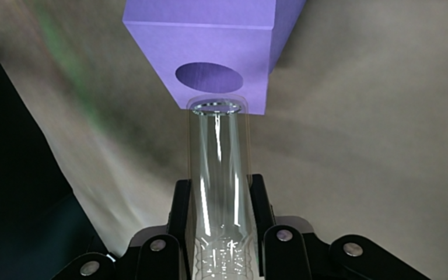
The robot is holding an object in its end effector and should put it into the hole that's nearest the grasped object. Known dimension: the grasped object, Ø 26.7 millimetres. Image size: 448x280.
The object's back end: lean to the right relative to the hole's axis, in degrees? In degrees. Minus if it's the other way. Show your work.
Leading end at (216, 100)
50 mm back along its center line: (221, 218)
If it were straight, that would be at (202, 218)
The difference has a component of 20.2 px to the right
At about 2.48 px/mm, that's 20.2 / 2.48 = 8.1 mm
Its back end leans asin(8.1 / 50) = 9° that way, so its leading end points to the left
Final answer: 9

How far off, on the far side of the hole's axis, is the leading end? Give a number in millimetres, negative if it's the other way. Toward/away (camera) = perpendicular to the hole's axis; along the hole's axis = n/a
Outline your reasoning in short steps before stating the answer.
Leading end at (216, 100), hole at (209, 79)
Gap along the axis ≈ 10.2 mm
Pushed straight in, it lands at (219, 79)
Its miss has a component of 1.8 px nearer to the camera
Scale that way ≈ 0.97 px/mm
Offset = 1.8 / 0.97 = 1.9 mm
Final answer: -1.9

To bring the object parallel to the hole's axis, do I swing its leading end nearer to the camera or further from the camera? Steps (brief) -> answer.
If it were straight, the object would be seen about 69° from end-on
It's seen about 75° from end-on
Its back end leans 75 - 69 = 6° further from the camera, so its leading end points nearer to the camera
Final answer: further
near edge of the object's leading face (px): (219, 91)
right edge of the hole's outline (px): (243, 84)
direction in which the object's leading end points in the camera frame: [-0.04, -0.99, 0.13]
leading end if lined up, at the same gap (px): (206, 100)
